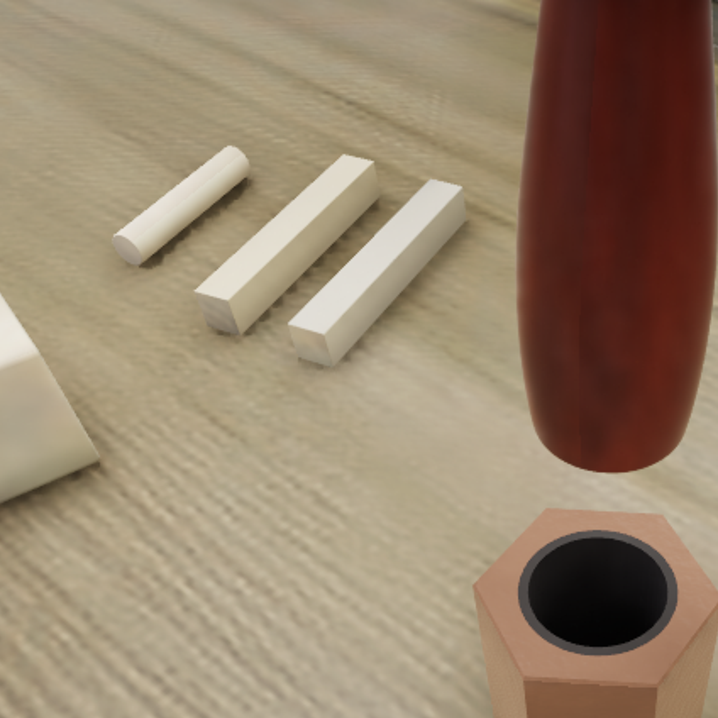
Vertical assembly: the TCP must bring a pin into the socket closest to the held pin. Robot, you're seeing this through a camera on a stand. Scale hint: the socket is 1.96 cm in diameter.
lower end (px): (609, 421)
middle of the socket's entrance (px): (598, 590)
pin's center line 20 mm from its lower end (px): (616, 254)
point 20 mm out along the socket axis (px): (599, 488)
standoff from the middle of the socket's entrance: 33.3 mm
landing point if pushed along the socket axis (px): (605, 607)

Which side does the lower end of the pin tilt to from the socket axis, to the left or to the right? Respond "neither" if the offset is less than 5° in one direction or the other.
neither

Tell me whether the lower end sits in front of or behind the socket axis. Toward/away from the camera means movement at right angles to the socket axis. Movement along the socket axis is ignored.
in front
